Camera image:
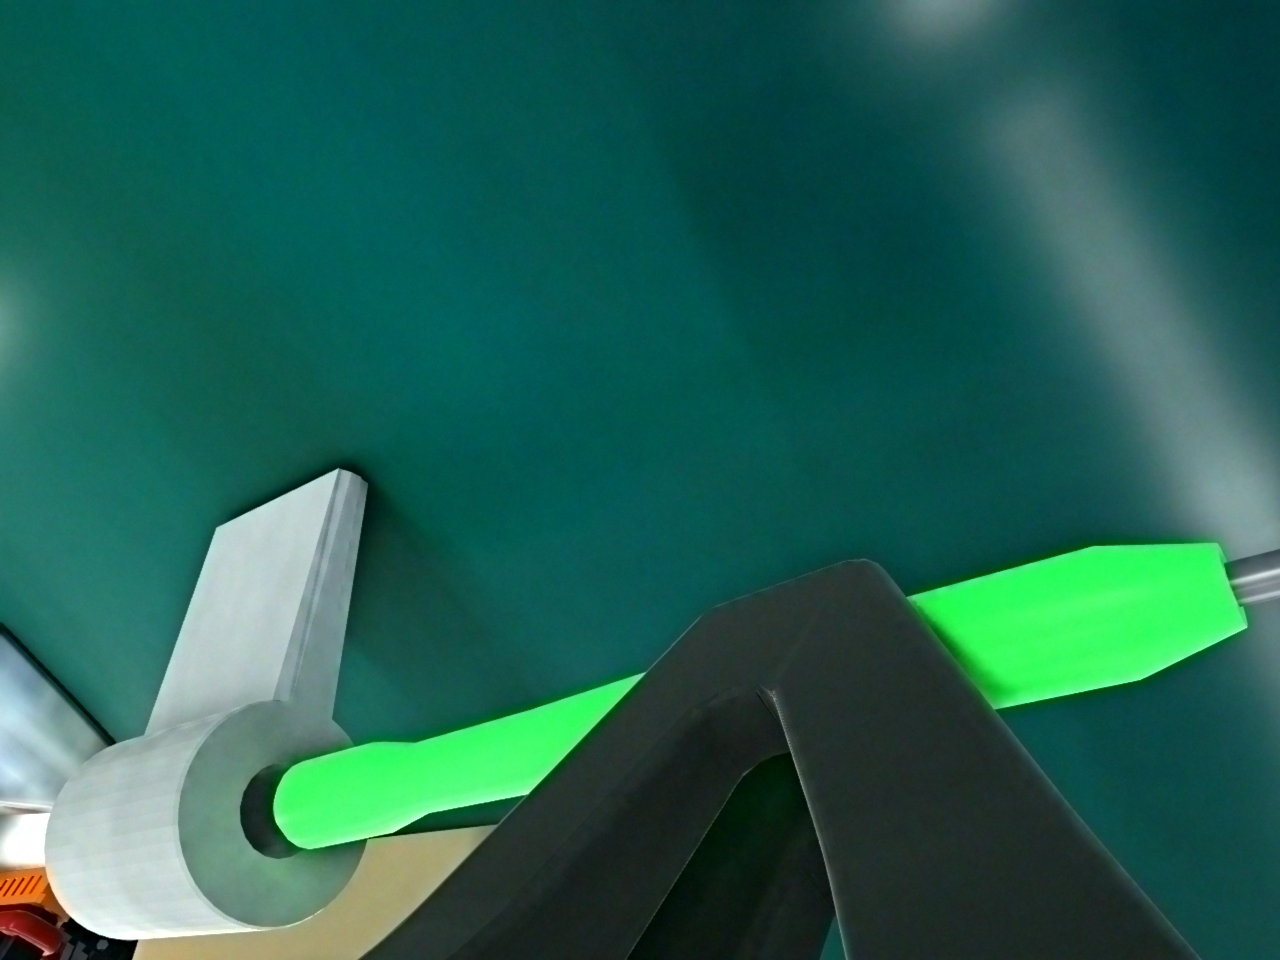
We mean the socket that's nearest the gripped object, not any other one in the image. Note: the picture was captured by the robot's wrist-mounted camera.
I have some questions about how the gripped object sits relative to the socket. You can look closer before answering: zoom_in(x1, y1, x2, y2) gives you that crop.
zoom_in(150, 590, 520, 960)
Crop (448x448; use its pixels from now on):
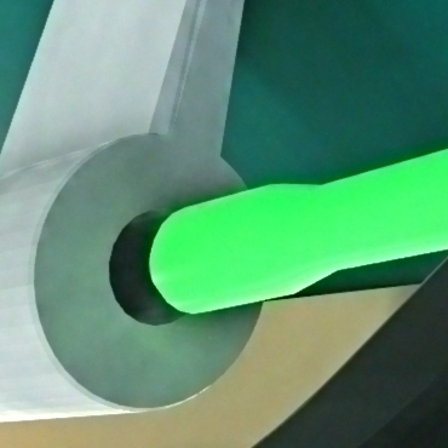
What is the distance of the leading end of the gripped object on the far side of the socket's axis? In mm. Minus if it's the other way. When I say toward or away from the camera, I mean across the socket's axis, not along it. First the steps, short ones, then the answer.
Leading end at (175, 263), socket at (160, 266)
Gap along the axis ≈ 1.5 mm
Pushed straight in, it lands at (165, 265)
Its miss has a component of 5.1 px away from the camera
Scale that way ≈ 10.6 px/mm
Offset = 5.1 / 10.6 = 0.5 mm
=> +0.5
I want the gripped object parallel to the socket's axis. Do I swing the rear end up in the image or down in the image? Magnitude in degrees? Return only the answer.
down, 2 degrees
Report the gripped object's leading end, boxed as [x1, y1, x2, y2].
[139, 221, 209, 307]
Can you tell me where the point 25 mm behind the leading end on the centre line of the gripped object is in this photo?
(389, 213)
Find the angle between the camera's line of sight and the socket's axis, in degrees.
33 degrees
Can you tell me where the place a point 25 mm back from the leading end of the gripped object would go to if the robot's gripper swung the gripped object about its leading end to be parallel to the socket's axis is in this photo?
(373, 227)
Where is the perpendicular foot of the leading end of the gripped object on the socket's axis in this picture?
(170, 264)
